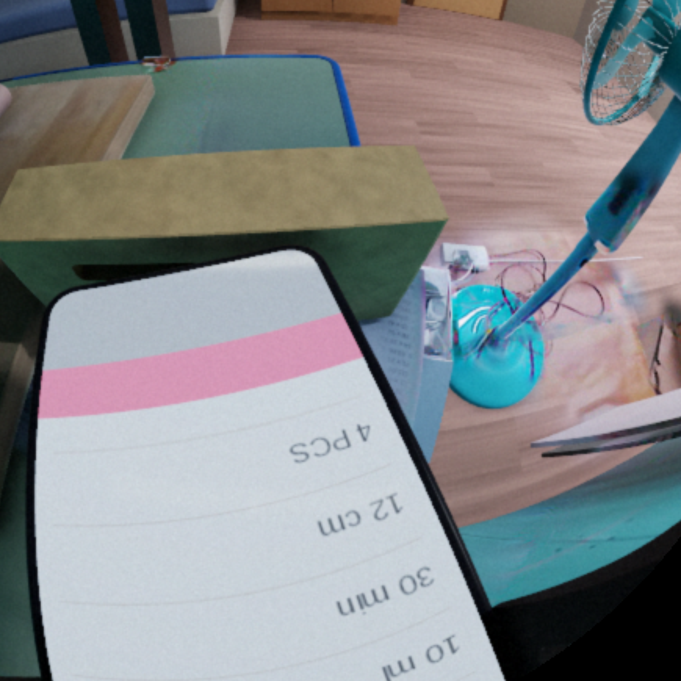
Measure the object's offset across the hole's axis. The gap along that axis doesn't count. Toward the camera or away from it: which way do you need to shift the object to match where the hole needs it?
Away
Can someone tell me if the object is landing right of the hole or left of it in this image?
It's landing left of it.
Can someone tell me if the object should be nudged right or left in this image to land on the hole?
It should be nudged right.
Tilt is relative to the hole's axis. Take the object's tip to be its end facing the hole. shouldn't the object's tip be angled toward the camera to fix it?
yes
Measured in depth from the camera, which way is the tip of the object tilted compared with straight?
Away from the camera
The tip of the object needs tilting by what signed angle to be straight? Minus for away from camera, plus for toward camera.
+14°
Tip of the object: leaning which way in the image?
Left
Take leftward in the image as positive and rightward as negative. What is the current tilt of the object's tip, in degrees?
9°
